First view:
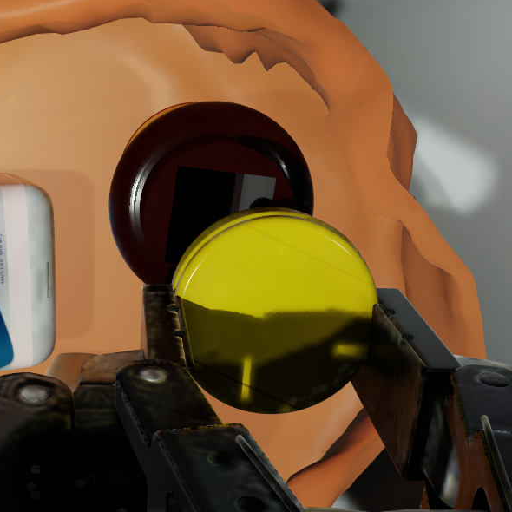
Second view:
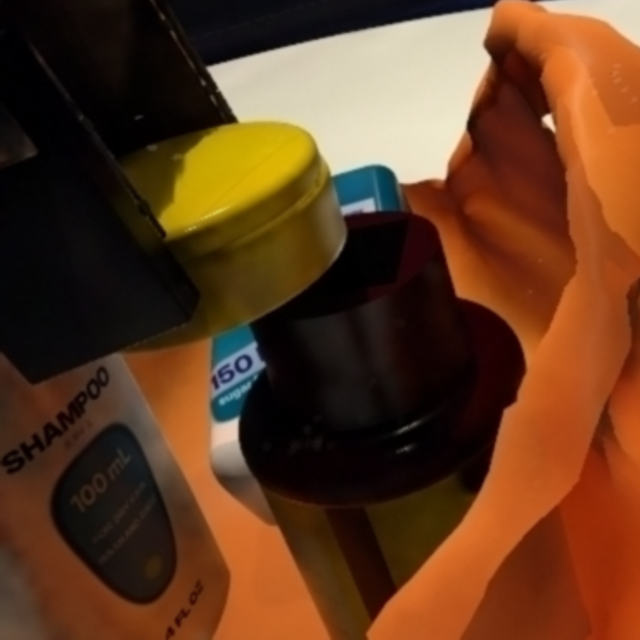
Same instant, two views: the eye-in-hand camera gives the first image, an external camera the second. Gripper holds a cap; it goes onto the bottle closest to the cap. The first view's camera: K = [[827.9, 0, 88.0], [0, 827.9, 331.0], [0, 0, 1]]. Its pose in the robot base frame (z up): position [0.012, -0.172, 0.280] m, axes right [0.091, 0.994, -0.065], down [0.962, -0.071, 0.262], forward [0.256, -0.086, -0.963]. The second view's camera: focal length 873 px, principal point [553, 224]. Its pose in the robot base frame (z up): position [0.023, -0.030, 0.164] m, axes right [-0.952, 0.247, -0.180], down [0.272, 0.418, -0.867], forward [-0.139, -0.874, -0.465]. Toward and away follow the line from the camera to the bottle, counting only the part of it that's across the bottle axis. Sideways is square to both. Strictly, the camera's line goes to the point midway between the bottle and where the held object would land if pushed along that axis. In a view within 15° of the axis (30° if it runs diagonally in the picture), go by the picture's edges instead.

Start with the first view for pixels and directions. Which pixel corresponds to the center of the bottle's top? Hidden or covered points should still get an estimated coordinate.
[219, 220]
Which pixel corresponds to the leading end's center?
[264, 301]
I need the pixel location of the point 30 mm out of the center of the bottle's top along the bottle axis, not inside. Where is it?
[233, 243]
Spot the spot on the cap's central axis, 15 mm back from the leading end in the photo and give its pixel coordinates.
[275, 320]
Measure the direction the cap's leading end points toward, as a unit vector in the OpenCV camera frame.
[0.06, -0.28, 0.96]
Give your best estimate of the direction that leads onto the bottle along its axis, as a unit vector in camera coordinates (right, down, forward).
[0.06, -0.26, 0.96]
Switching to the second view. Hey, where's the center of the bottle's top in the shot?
[339, 260]
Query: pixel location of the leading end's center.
[212, 269]
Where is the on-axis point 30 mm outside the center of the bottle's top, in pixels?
[278, 83]
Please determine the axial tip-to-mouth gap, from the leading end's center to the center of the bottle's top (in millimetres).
8.1 mm
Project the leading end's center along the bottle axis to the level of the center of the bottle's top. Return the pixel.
[231, 314]
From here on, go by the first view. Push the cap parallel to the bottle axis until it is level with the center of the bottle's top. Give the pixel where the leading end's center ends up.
[259, 293]
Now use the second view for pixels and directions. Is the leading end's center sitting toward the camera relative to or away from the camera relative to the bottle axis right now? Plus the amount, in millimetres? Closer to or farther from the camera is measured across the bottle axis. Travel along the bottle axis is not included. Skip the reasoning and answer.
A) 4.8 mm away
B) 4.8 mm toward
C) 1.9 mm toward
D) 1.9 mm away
B
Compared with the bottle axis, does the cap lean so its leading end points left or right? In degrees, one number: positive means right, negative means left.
1
